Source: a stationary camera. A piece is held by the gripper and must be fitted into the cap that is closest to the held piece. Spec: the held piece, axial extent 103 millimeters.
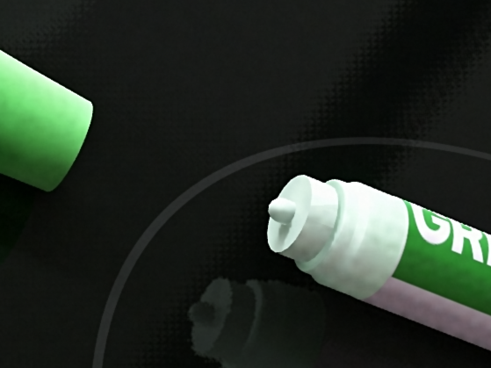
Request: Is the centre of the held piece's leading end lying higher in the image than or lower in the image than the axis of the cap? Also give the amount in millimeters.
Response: higher, 5 mm
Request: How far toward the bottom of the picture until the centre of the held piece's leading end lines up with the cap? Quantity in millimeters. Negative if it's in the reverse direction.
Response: 5
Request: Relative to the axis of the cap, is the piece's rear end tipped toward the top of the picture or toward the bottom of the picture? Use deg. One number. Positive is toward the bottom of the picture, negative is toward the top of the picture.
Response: -4
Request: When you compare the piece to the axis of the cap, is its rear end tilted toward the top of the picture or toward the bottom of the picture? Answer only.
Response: up
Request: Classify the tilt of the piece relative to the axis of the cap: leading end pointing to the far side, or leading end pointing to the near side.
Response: near side
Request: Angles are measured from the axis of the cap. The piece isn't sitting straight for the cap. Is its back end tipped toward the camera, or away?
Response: Away
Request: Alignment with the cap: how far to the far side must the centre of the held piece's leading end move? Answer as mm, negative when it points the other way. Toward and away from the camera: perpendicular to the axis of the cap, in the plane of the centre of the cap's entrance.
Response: -1
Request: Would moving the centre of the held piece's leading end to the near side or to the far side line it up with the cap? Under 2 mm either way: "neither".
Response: neither
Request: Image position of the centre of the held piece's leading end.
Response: [270, 205]
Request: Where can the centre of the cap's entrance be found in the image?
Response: [68, 146]
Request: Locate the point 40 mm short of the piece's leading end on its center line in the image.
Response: [471, 285]
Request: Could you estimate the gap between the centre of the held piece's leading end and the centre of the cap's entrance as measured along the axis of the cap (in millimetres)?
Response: 35 mm
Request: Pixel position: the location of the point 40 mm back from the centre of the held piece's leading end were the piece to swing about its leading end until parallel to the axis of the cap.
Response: [479, 306]
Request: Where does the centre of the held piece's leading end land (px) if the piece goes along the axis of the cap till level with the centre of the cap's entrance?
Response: [82, 115]
